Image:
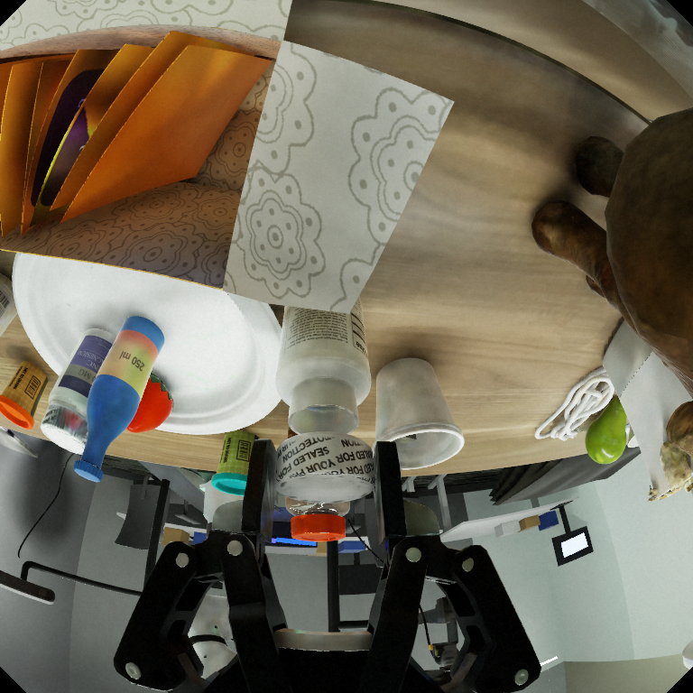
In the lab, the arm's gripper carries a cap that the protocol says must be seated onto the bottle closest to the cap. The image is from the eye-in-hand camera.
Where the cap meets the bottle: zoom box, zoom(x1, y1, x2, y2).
zoom(260, 360, 430, 530)
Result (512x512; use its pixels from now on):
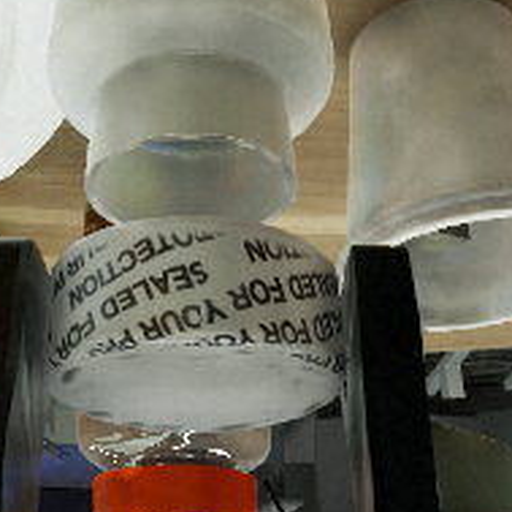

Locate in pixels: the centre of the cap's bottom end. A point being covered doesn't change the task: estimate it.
(194, 278)

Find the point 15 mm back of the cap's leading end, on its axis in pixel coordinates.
(194, 381)

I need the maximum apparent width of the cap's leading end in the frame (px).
284 px

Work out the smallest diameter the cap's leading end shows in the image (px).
121 px

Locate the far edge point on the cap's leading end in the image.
(195, 332)

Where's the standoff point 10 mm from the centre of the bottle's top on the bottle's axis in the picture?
(191, 254)

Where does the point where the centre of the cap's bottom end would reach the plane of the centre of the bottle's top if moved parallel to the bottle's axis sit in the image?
(193, 185)

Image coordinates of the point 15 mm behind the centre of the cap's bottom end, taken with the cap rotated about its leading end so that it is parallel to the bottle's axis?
(196, 381)

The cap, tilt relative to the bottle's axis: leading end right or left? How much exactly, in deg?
right, 1°

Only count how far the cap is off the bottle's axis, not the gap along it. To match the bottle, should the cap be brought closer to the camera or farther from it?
Farther

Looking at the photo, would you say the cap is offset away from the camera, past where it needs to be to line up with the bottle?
No

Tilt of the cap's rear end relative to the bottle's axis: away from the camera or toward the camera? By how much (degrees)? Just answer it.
toward, 1°

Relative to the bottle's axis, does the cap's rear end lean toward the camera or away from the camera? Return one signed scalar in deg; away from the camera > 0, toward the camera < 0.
-1
